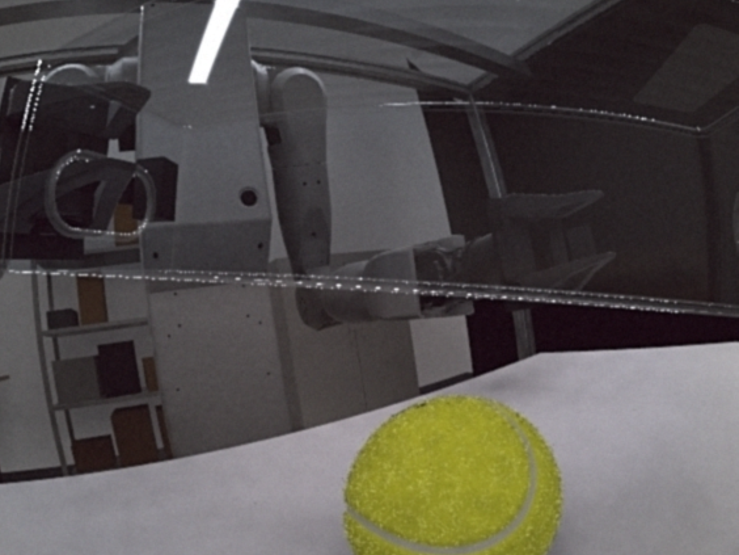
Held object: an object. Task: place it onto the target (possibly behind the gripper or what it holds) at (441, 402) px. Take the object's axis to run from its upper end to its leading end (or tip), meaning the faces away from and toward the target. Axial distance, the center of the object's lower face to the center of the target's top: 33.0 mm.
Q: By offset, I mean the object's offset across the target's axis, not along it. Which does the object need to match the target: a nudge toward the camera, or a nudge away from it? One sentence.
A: It needs a nudge away from the camera.

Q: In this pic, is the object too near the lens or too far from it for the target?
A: Too near

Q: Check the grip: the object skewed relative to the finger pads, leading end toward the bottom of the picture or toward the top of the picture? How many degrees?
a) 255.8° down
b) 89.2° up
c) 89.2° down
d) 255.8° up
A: c

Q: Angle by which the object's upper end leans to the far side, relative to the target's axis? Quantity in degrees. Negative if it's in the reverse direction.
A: -3.9

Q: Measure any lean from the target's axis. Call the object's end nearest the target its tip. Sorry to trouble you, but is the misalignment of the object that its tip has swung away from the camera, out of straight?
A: Yes

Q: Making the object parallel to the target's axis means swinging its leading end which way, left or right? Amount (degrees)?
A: 13.1° right

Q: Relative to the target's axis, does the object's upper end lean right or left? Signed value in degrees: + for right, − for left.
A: 13.1
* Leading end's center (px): (424, 286)
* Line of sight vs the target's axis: 76.1°
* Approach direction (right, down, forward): [0.16, 0.99, -0.05]
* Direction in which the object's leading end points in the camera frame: [-0.04, 1.00, 0.07]
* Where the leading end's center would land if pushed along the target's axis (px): (442, 405)
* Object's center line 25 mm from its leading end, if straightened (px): (407, 198)
